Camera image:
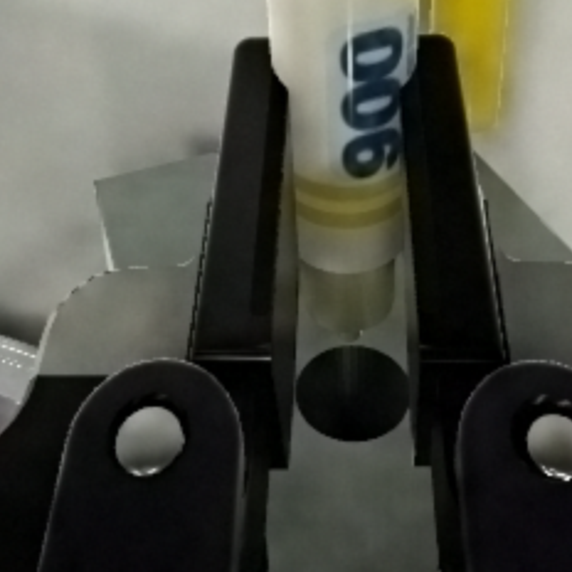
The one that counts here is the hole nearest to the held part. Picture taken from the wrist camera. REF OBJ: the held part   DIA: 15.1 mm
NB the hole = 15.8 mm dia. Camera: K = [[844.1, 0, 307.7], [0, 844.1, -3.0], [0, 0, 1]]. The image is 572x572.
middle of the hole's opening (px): (352, 390)
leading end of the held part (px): (348, 337)
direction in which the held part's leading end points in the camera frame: [0.04, 0.88, 0.48]
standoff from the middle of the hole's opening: 12.1 mm
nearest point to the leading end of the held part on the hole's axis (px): (351, 324)
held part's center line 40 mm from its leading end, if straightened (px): (342, 63)
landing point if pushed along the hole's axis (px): (350, 404)
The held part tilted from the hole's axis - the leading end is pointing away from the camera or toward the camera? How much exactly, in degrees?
away, 5 degrees
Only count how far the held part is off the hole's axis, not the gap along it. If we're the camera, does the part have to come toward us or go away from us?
away from us
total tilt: 5 degrees
